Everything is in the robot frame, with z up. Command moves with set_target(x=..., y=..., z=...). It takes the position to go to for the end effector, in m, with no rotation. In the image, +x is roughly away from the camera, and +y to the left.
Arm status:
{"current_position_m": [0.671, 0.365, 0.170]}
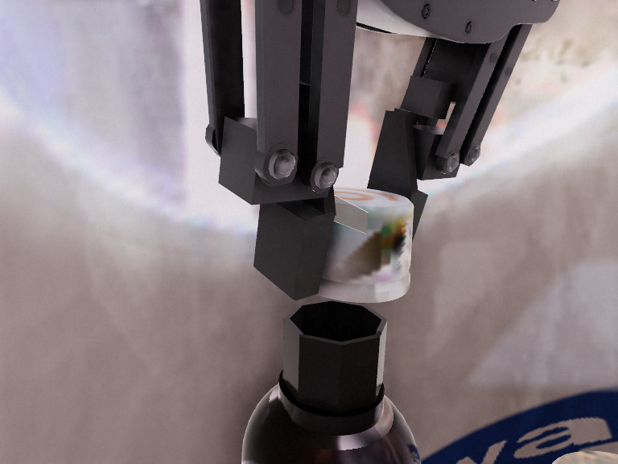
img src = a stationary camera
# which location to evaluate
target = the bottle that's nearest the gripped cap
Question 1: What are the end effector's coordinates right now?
[0.671, 0.365, 0.170]

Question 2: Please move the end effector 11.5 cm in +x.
set_target(x=0.786, y=0.365, z=0.170)
